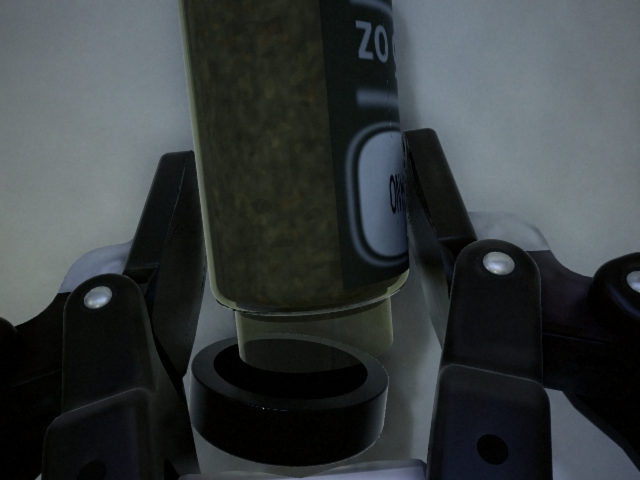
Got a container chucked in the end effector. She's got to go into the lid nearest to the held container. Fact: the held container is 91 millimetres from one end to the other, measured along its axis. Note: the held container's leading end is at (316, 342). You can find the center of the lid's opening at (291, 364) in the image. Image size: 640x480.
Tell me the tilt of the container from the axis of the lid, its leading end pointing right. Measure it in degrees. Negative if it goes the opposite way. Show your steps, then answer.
Leading end at (316, 342)
50 mm back along its center line: (295, 117)
If it were straight, that would be at (338, 117)
The difference has a component of 42.8 px left
At about 4.69 px/mm, that's 42.8 / 4.69 = 9.1 mm
Its rear end leans asin(9.1 / 50) = 10° that way, so its leading end points right
=> 10

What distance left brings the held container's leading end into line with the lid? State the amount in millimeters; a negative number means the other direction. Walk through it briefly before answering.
Leading end at (316, 342), lid at (291, 364)
Gap along the axis ≈ 5.9 mm
Pushed straight in, it lands at (313, 367)
Its miss has a component of 22.7 px right
Scale that way ≈ 4.38 px/mm
Offset = 22.7 / 4.38 = 5.2 mm
=> 5.2

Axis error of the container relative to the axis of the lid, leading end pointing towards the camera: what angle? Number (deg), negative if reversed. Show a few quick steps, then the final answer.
If it were straight, the container would be seen about 71° from end-on
It's seen about 71° from end-on
Its rear end leans 71 - 71 = 0°
=> 0

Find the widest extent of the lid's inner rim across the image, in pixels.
155 px

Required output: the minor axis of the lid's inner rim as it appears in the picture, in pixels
60 px
